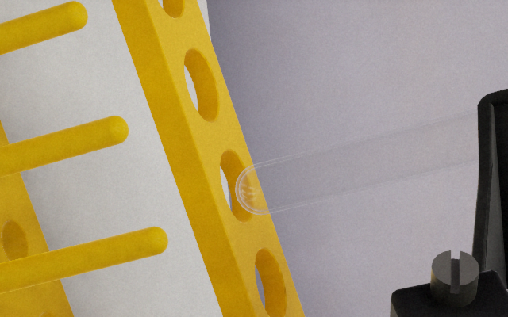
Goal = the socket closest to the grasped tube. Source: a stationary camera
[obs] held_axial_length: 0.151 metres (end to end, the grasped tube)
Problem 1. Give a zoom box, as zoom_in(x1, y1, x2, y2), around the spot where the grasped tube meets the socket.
zoom_in(120, 20, 410, 310)
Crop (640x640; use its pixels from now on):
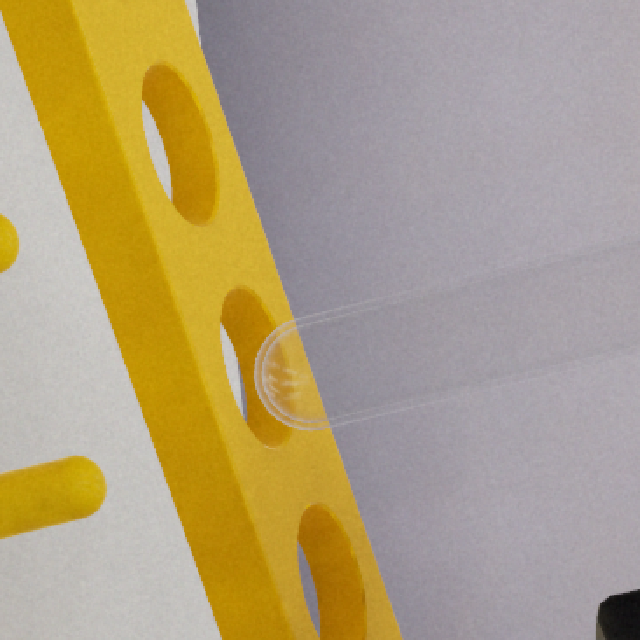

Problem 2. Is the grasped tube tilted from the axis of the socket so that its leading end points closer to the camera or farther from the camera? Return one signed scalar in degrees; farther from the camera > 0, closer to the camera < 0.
0

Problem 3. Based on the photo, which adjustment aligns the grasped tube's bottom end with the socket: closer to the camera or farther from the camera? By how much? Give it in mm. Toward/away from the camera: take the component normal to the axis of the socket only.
9 mm farther

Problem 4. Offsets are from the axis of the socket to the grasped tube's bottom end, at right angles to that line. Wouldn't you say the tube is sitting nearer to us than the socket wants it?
Yes

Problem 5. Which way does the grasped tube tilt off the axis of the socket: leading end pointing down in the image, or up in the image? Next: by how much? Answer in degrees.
0 degrees

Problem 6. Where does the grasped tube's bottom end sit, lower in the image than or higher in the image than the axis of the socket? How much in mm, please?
3 mm lower

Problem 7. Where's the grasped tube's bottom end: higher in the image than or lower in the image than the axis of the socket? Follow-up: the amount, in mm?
3 mm lower

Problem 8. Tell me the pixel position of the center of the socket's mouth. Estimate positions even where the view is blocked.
[258, 366]

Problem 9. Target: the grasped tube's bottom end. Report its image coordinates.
[259, 386]

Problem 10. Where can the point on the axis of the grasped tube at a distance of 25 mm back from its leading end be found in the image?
[434, 343]

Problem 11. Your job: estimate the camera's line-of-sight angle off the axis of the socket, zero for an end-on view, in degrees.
68

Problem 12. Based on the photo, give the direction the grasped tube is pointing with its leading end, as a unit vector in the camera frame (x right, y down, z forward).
[-0.90, 0.23, 0.36]

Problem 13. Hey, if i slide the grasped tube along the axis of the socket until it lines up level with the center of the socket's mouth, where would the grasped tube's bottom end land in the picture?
[240, 391]

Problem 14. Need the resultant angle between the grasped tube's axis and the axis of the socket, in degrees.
1
